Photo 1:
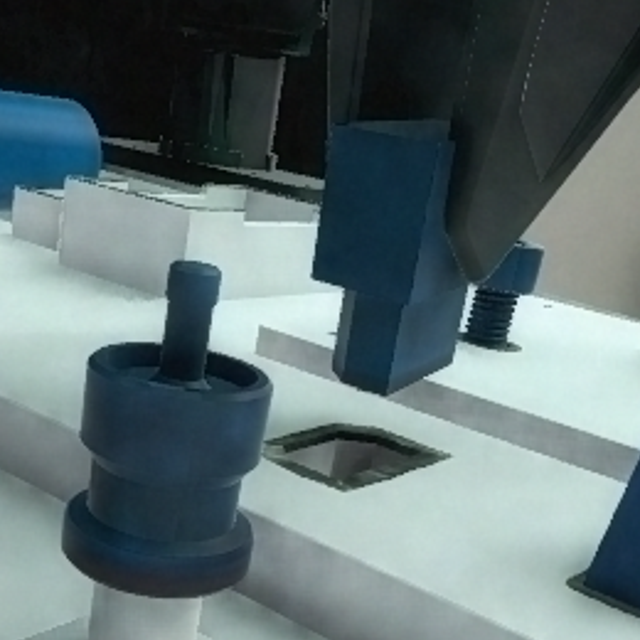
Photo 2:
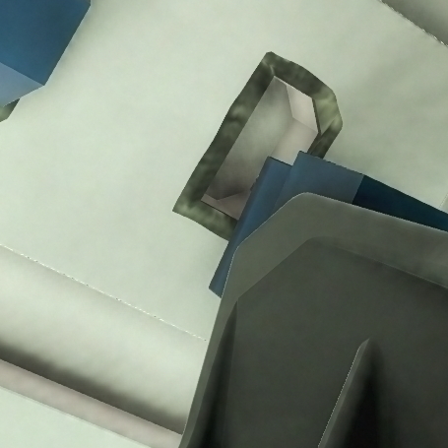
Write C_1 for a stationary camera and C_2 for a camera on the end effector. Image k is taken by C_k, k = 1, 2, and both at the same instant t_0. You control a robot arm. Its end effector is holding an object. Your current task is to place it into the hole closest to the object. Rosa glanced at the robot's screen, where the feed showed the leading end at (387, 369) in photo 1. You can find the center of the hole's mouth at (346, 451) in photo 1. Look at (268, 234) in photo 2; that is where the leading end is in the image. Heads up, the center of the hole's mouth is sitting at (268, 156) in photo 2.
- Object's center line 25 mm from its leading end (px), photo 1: (427, 146)
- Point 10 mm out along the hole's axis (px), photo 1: (364, 366)
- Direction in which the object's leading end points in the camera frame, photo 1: [-0.10, 0.88, 0.46]
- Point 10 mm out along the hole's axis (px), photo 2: (296, 176)
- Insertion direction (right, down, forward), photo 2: [-0.34, -0.25, 0.91]
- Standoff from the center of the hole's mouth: 8.5 mm
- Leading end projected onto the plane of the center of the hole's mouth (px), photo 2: (246, 214)
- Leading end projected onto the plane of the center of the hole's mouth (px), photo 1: (372, 437)
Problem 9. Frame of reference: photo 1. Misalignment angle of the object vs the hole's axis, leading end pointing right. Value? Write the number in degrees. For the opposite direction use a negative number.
2
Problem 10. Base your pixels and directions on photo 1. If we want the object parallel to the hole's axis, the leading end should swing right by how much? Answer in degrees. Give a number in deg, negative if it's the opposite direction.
-2
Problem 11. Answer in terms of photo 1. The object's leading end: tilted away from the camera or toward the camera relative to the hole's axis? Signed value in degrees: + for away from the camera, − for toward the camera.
5
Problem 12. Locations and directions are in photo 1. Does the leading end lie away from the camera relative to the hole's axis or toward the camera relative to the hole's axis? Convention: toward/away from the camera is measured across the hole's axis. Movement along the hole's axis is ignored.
Away
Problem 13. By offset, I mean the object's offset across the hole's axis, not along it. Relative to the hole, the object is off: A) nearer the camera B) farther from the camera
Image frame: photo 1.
B
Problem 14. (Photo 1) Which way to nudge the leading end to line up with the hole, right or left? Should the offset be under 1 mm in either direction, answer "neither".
Left
